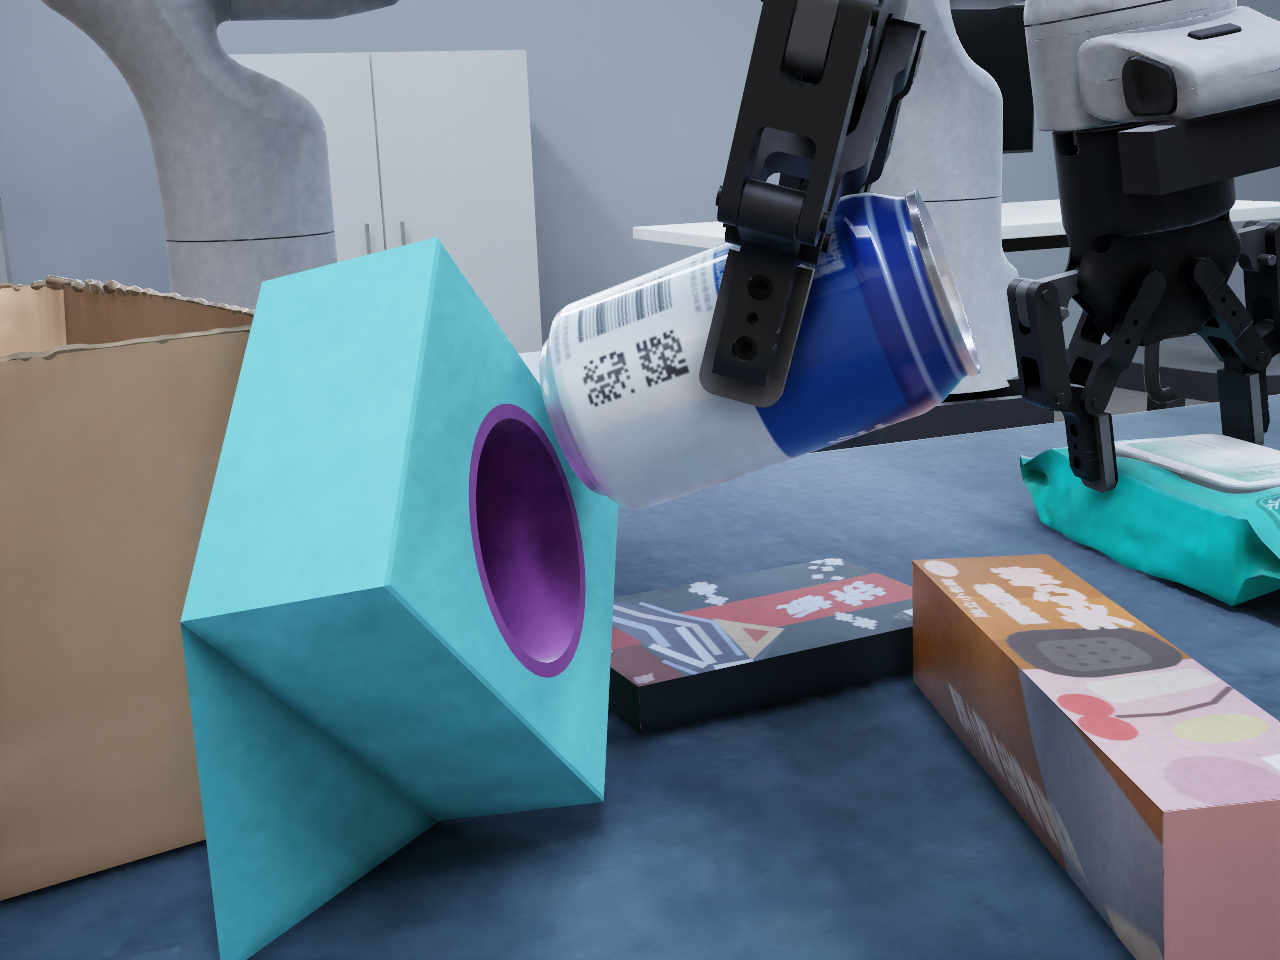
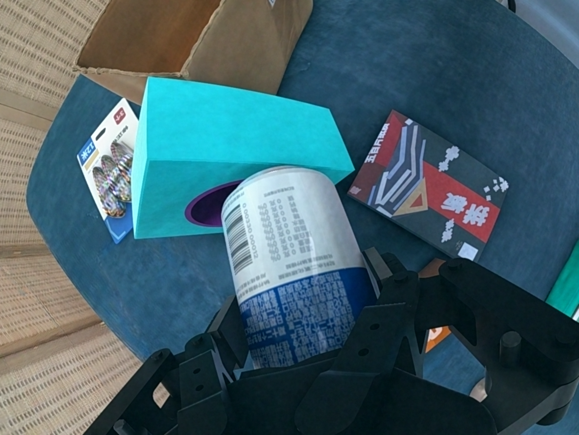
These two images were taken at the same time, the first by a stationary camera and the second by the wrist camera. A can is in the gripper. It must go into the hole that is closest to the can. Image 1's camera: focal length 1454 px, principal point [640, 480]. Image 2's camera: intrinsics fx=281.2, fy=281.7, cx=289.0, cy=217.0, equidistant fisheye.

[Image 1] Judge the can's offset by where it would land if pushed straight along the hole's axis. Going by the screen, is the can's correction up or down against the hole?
The correction is down on the screen.

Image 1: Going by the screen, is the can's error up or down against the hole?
The error is up on the screen.

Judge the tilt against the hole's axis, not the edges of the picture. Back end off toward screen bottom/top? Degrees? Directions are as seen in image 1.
Toward screen top, 8°

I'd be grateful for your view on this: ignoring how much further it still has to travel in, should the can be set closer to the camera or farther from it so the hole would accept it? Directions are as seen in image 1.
closer

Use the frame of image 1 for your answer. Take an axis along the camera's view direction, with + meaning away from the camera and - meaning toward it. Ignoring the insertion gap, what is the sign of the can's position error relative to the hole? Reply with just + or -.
+

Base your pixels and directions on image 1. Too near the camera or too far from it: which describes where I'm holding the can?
Too far from it.
